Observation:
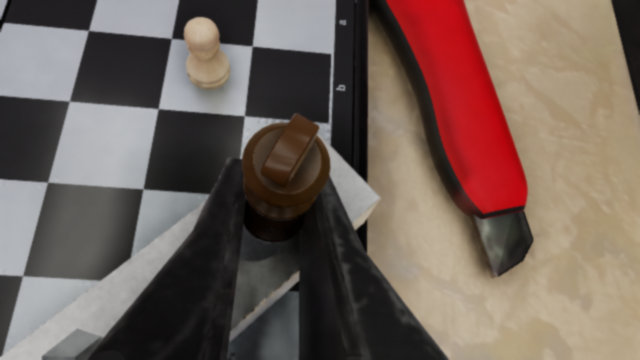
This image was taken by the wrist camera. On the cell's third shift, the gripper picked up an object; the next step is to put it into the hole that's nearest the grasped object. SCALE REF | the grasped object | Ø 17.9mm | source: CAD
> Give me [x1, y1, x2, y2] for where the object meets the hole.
[150, 80, 410, 340]
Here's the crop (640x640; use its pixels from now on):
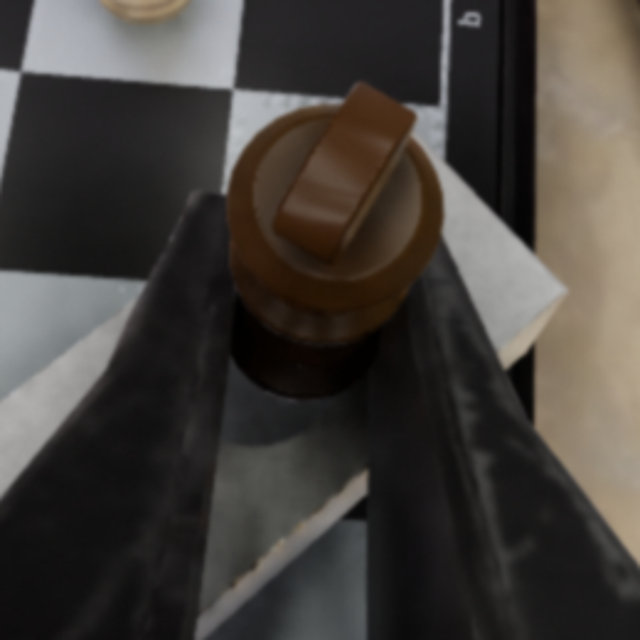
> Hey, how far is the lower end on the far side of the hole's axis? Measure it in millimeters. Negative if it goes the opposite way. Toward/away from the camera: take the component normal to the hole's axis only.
2.9
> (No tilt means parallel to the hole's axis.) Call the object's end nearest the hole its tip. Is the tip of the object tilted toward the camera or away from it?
away
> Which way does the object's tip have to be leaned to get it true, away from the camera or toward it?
Toward
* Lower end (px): (303, 326)
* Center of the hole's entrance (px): (256, 361)
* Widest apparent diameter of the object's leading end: 155 px
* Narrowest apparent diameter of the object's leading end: 150 px
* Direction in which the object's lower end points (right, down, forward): [-0.15, 0.28, 0.95]
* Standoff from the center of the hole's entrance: 3.3 mm
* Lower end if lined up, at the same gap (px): (255, 353)
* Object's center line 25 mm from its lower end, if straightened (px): (305, 248)
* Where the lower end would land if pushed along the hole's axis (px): (302, 334)
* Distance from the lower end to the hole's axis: 6.1 mm
